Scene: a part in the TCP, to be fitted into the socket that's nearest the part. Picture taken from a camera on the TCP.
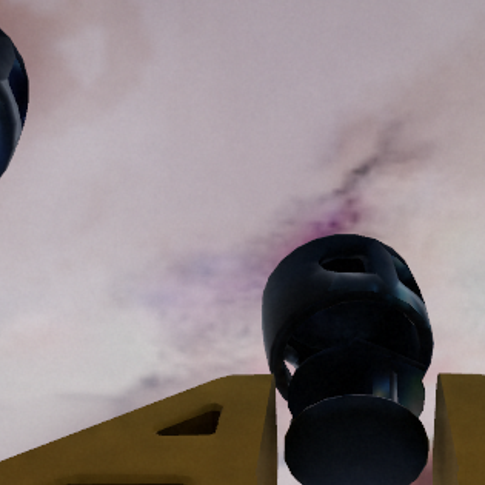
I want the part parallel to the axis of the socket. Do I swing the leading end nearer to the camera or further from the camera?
further
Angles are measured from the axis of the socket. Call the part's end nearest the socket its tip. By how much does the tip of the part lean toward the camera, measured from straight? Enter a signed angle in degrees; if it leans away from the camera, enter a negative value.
4°
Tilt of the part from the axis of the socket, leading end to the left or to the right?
right
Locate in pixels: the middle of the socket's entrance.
(353, 359)
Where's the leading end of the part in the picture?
(356, 392)
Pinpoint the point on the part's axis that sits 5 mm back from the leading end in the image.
(356, 434)
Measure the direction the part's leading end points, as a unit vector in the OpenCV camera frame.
[-0.01, -0.52, 0.85]
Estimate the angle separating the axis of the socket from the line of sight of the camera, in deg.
41
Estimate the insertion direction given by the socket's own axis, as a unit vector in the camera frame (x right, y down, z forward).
[-0.17, -0.43, 0.89]
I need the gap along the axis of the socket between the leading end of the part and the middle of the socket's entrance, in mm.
2
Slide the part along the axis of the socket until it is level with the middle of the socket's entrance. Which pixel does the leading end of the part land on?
(353, 380)
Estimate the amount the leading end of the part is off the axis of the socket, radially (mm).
3
